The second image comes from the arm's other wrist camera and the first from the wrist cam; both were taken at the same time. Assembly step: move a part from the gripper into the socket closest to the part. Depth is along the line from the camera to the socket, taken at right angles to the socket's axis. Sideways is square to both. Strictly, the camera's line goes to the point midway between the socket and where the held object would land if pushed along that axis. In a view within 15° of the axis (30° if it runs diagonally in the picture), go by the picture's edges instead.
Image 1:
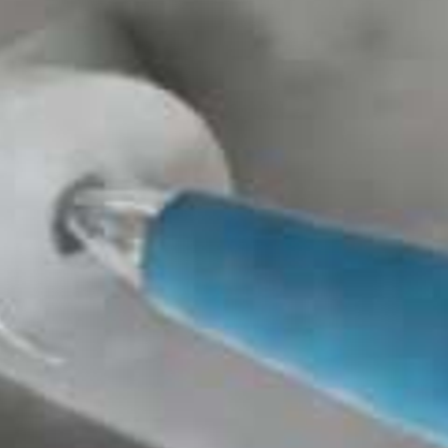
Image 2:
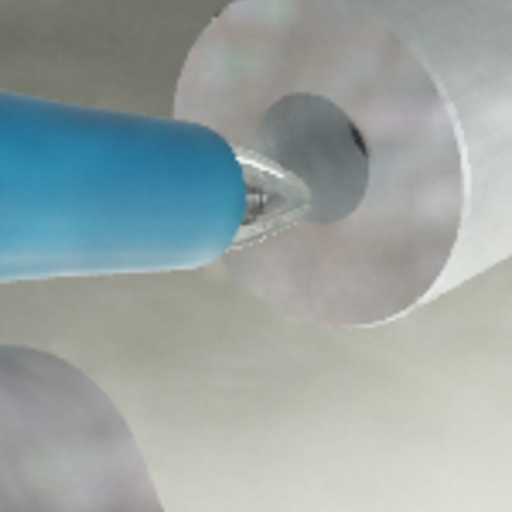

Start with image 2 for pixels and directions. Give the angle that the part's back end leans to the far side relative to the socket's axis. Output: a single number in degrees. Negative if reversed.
-11
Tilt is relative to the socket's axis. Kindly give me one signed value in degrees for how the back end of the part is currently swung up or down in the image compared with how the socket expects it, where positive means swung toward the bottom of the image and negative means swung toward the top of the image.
-13°
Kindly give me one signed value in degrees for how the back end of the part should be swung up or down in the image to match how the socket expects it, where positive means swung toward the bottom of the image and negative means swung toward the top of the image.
+13°
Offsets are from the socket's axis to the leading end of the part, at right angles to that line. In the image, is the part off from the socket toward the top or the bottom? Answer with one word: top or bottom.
bottom
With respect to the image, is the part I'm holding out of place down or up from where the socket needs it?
down
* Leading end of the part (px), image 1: (82, 211)
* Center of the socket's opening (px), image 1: (103, 221)
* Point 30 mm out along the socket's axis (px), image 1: (254, 280)
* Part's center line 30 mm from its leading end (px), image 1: (336, 306)
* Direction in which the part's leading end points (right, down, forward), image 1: [-0.76, -0.12, 0.64]
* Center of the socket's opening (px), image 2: (311, 158)
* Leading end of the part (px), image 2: (290, 200)
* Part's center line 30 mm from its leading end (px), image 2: (53, 188)
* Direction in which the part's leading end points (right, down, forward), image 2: [0.59, 0.17, 0.79]
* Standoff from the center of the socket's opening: 2.0 mm
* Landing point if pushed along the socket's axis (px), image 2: (305, 192)
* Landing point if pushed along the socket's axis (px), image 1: (75, 208)
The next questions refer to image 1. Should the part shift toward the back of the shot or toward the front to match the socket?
Toward the back
